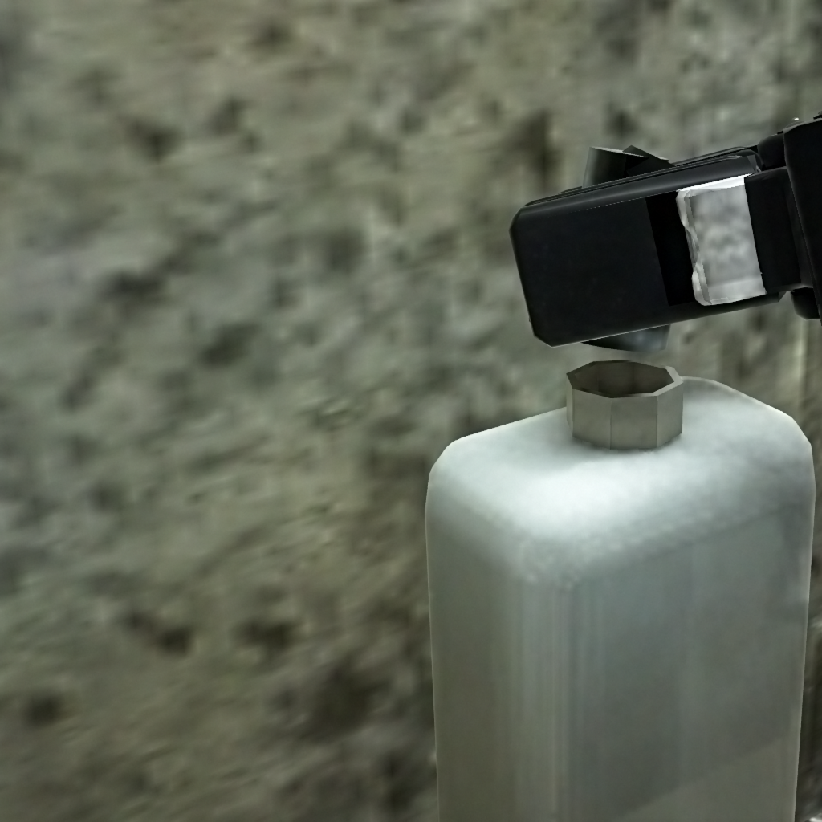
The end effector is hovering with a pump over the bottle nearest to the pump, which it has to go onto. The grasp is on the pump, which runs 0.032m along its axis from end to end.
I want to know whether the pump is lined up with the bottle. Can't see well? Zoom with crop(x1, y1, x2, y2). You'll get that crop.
crop(370, 30, 800, 460)
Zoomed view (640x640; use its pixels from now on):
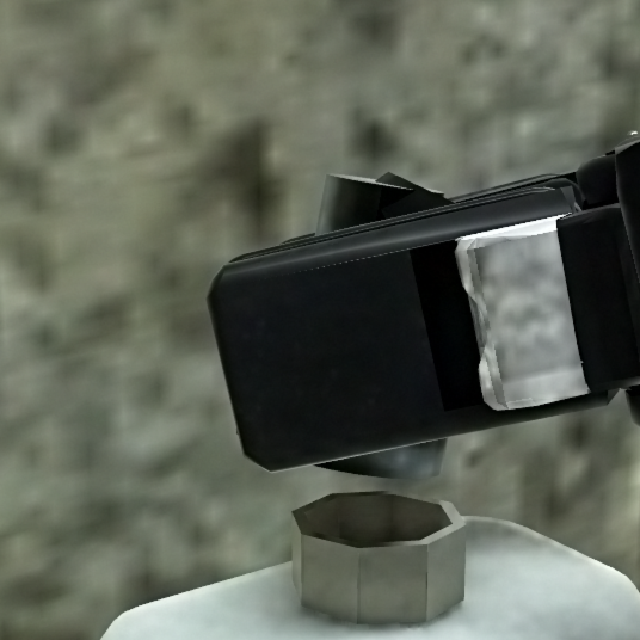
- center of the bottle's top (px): (377,518)
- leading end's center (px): (336,454)
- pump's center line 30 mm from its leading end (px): (382,185)
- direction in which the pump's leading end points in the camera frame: [-0.14, 0.97, 0.21]
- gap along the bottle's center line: 8 mm
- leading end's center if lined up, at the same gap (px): (378,454)
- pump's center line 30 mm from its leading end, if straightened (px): (337,187)
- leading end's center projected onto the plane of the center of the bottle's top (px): (336,518)
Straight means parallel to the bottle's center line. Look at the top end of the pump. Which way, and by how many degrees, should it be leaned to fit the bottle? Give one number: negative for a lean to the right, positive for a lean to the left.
+9°
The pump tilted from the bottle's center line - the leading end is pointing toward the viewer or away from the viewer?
toward
